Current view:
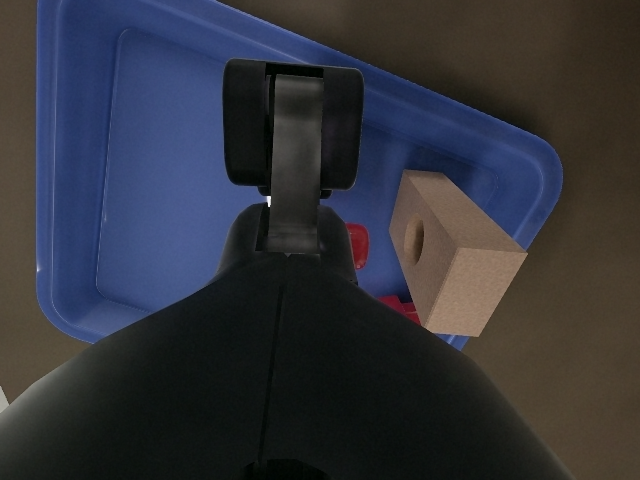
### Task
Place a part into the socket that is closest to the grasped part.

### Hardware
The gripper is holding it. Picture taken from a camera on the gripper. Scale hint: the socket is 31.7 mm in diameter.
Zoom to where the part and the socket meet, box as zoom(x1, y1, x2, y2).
zoom(330, 180, 470, 320)
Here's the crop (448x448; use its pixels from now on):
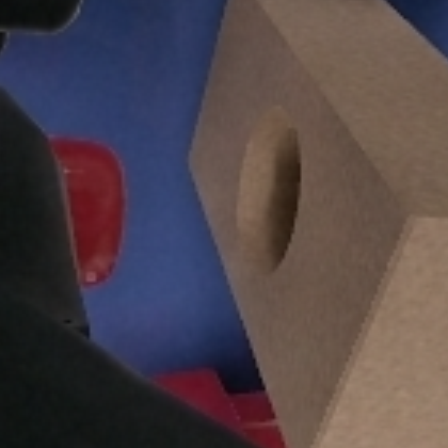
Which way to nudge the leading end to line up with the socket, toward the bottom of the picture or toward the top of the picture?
Up
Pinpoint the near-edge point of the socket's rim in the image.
x=299, y=193
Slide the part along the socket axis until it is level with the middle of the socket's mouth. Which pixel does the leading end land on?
x=270, y=229
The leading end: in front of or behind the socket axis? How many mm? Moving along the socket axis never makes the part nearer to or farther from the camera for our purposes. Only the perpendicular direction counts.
3.8 mm in front
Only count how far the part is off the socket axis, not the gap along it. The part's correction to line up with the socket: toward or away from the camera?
Away
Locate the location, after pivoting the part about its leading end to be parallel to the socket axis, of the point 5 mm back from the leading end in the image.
x=87, y=213
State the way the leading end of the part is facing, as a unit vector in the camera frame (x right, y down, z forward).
[1.00, 0.07, 0.03]
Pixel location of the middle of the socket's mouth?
x=266, y=192
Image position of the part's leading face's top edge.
x=119, y=151
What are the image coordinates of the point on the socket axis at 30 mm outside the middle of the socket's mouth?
x=104, y=178
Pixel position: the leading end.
x=115, y=216
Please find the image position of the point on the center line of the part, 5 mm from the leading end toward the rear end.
x=87, y=214
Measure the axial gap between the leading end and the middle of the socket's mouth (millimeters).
28.1
